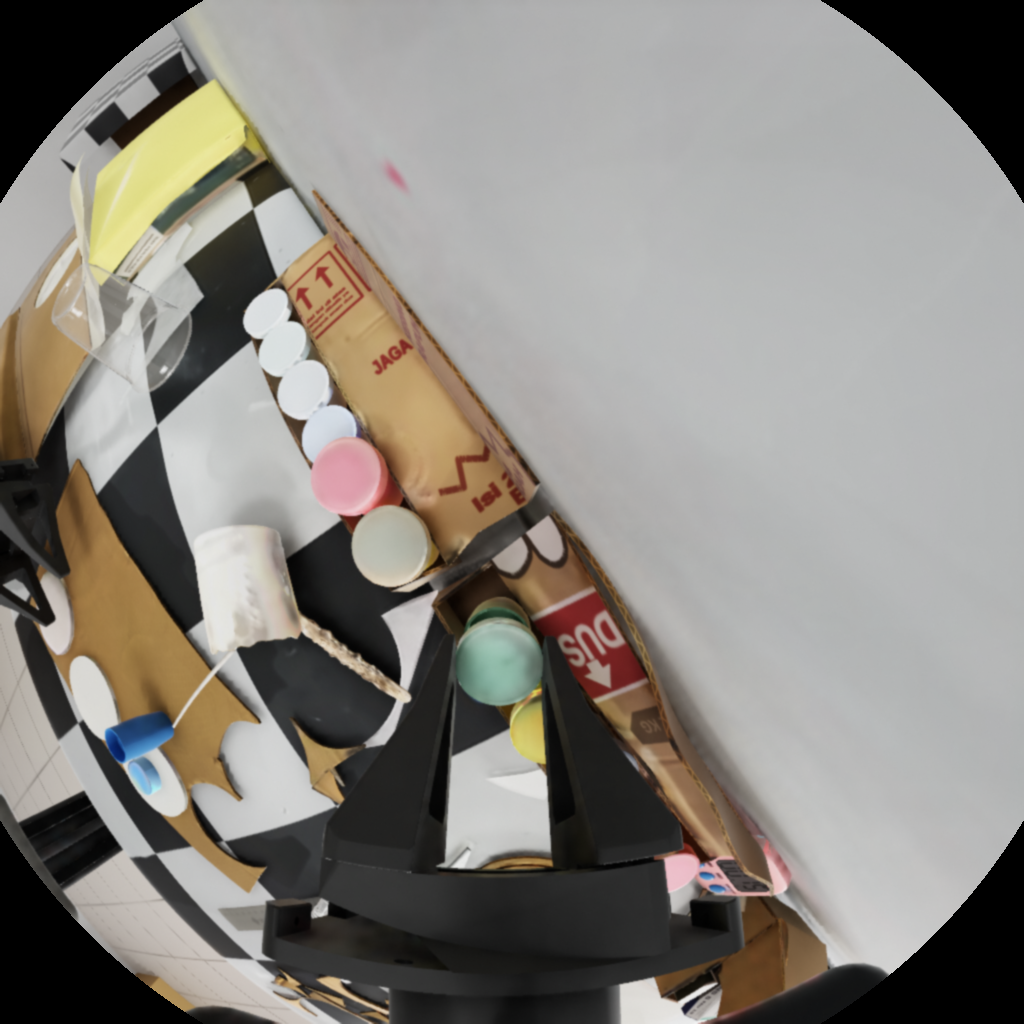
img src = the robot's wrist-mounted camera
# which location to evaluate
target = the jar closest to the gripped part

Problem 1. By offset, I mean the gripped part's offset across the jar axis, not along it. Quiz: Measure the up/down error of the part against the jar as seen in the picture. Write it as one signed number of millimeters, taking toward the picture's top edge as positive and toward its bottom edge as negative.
-5.5 mm
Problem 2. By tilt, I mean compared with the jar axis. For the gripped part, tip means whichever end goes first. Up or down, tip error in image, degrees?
Up 4°
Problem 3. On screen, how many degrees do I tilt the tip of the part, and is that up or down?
4°, down
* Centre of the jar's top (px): (497, 640)
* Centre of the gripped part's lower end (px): (498, 658)
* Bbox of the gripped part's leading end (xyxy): [456, 617, 541, 696]
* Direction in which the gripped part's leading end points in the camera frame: [-0.06, 0.02, 1.00]
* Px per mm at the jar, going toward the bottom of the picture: 2.6
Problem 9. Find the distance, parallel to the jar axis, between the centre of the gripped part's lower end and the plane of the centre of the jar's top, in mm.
Unclear from nearly end-on: probably 0 to 9 mm. A side view would help.
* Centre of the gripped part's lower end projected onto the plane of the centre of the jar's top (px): (499, 654)
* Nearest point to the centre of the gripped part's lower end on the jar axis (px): (496, 643)
